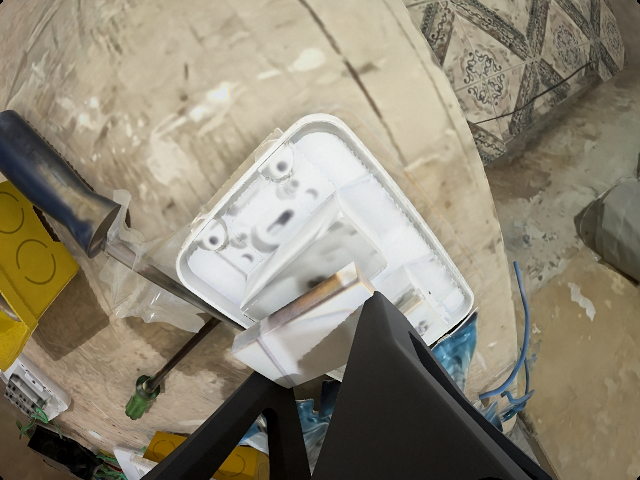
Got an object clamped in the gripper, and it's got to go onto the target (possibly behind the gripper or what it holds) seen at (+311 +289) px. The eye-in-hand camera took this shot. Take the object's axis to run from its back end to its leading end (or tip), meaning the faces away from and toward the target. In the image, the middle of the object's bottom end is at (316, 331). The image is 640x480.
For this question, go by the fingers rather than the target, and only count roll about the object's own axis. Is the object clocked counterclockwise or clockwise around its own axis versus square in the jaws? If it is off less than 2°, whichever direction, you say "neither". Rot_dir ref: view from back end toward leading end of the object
clockwise
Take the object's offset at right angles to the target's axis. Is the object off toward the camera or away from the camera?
away from the camera
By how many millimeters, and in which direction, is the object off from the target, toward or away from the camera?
9.7 mm away from the camera
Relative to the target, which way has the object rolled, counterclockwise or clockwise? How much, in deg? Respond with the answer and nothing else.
6° clockwise
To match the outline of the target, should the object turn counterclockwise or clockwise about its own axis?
counterclockwise
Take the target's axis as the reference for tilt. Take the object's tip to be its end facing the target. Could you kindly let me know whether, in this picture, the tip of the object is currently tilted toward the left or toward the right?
The tip is tilted toward the right.
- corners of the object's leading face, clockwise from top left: (233, 335), (353, 261), (402, 321), (289, 378)
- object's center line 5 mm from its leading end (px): (316, 343)
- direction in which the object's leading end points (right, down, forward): [-0.01, -0.44, 0.90]
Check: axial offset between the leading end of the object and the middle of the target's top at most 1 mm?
no
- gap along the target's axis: 0.90 cm
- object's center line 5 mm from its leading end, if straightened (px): (317, 343)
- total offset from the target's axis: 0.97 cm
